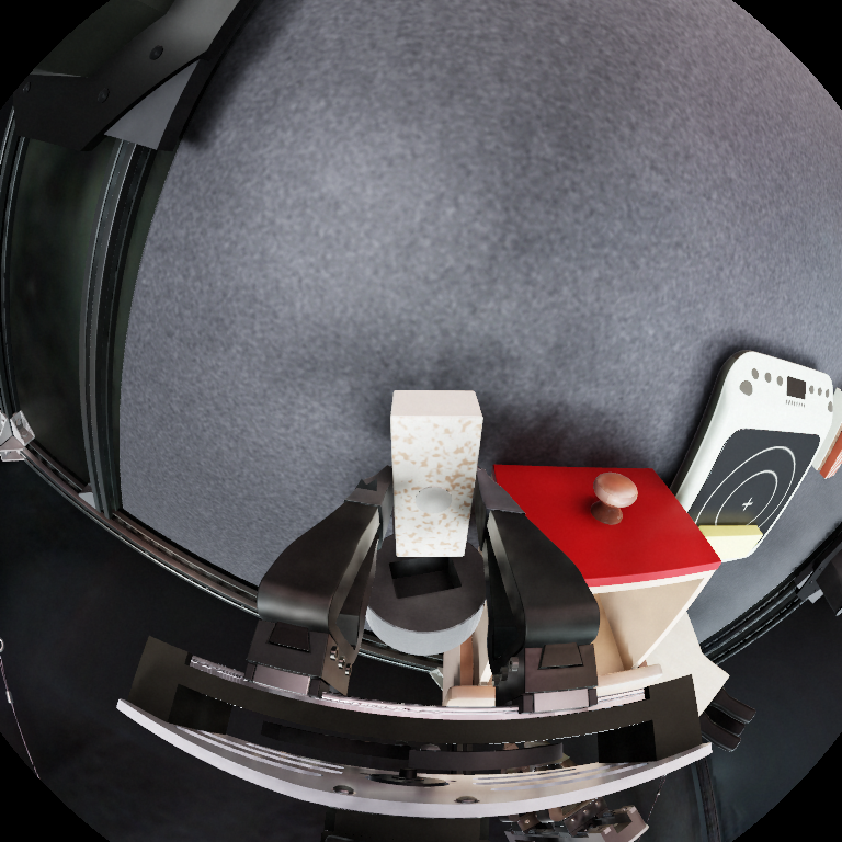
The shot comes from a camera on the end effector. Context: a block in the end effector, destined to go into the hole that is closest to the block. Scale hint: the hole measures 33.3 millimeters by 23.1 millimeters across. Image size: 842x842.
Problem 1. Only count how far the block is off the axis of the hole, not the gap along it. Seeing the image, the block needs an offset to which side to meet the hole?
The left
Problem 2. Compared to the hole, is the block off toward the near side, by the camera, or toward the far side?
Toward the far side, 2.8 mm.
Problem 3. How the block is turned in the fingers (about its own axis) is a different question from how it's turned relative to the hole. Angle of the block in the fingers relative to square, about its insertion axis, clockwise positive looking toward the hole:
-5°
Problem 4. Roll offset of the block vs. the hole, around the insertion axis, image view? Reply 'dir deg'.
cw 12
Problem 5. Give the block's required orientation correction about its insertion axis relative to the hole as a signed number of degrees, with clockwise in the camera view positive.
-12°
